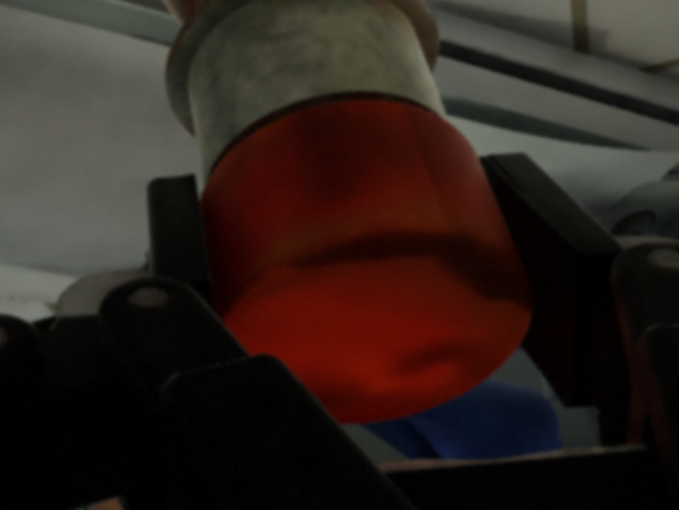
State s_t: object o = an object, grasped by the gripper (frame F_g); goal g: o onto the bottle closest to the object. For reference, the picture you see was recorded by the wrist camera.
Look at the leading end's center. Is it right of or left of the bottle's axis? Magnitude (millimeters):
0.0 mm
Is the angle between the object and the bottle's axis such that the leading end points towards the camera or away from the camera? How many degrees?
4° away
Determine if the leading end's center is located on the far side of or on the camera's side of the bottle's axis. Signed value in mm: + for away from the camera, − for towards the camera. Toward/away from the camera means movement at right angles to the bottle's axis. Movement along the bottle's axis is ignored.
+3.5
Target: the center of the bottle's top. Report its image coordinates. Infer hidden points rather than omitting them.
(331, 181)
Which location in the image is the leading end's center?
(338, 206)
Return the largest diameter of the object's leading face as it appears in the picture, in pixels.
289
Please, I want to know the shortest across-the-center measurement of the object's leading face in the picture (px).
191
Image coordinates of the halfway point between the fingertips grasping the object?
(332, 217)
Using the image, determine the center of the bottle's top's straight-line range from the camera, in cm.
16.6 cm
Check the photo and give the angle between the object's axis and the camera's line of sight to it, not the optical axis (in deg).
48
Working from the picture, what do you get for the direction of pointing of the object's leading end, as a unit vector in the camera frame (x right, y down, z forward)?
[-0.06, -0.68, 0.73]
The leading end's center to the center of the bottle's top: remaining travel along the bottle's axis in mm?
2.2 mm
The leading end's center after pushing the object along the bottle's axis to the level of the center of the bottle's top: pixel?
(335, 195)
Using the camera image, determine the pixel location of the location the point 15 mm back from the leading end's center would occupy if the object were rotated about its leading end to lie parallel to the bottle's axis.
(360, 288)
